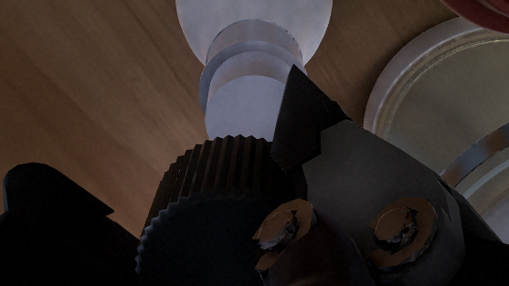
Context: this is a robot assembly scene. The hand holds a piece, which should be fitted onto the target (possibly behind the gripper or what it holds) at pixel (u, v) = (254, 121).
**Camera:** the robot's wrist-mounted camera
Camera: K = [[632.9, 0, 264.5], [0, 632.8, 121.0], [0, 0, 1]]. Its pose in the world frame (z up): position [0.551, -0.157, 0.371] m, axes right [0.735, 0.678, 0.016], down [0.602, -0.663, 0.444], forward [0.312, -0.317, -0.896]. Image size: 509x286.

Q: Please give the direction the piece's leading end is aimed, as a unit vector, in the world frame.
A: [0.06, 0.00, -1.00]
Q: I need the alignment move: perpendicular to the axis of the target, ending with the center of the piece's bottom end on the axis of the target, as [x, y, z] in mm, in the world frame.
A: [6.6, -3.3, 0.0]
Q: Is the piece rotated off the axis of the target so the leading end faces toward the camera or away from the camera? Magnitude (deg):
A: 2° away
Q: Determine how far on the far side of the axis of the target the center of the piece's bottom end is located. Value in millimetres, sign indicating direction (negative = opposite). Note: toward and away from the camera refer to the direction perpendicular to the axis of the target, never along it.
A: -6.9
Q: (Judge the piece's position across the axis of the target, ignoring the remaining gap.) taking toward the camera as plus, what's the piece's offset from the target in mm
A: +6.9 mm
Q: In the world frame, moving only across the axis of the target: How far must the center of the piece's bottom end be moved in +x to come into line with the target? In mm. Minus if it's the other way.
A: 6.6
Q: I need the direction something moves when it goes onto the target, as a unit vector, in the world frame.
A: [0.00, 0.00, -1.00]
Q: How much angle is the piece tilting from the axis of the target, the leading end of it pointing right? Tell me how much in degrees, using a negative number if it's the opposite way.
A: 3
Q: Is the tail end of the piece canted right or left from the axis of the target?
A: Left
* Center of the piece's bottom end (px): (240, 211)
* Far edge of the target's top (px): (253, 164)
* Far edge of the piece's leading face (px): (239, 280)
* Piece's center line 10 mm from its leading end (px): (236, 242)
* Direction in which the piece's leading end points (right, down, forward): [0.03, -0.40, 0.91]
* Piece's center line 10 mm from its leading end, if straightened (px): (239, 244)
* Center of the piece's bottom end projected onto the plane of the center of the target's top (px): (244, 97)
